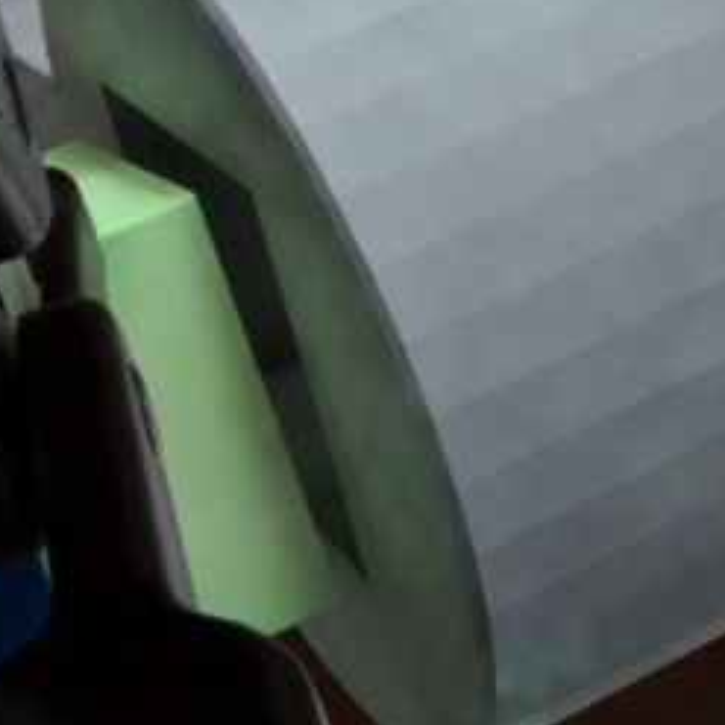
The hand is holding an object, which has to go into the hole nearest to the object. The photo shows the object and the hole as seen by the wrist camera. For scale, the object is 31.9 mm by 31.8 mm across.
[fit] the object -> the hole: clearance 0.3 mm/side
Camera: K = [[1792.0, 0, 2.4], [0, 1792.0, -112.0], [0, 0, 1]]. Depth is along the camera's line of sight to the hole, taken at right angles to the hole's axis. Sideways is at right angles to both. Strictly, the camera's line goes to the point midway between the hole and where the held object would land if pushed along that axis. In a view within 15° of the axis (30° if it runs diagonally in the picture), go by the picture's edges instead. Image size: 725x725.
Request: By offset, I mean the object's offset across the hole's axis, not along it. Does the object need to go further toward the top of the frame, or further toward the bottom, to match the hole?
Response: Further toward the top
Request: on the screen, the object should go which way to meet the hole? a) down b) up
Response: b
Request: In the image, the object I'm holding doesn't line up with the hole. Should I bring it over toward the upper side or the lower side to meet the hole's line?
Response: upper
